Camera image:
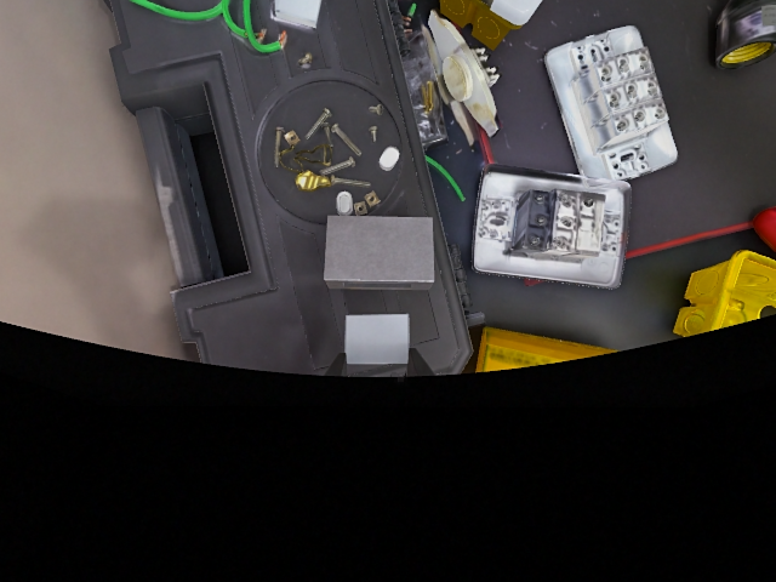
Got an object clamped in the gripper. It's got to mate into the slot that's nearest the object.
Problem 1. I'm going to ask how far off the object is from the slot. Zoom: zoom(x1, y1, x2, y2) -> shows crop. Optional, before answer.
zoom(310, 250, 470, 410)
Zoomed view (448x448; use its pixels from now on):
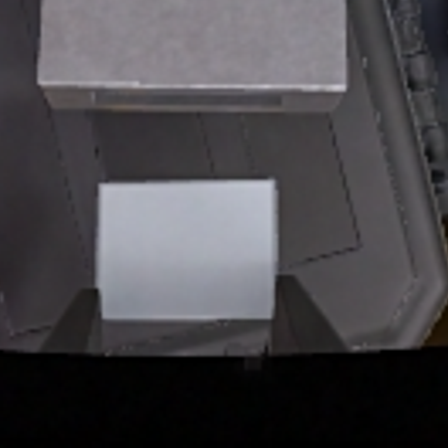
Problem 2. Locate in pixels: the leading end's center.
(187, 182)
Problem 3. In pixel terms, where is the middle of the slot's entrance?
(188, 99)
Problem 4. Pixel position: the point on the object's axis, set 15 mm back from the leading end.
(186, 280)
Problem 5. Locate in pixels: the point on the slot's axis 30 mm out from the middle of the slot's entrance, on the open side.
(185, 284)
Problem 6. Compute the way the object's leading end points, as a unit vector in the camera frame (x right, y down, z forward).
[0.00, -0.96, 0.26]
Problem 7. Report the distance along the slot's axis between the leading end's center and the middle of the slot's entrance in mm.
14.7 mm
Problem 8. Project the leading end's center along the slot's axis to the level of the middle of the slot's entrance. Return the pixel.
(188, 92)
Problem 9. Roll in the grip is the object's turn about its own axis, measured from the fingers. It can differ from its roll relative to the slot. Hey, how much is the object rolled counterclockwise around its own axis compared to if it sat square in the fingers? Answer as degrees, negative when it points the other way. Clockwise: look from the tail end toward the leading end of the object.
+8
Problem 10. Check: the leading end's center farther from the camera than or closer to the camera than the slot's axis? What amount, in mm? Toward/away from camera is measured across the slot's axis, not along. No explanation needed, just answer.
4.5 mm closer
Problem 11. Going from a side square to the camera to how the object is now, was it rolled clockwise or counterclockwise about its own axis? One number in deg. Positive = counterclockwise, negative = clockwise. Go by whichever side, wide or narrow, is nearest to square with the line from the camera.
+7
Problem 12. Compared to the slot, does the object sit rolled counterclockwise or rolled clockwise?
Counterclockwise
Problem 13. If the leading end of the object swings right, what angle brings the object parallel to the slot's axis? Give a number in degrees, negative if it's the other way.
+1
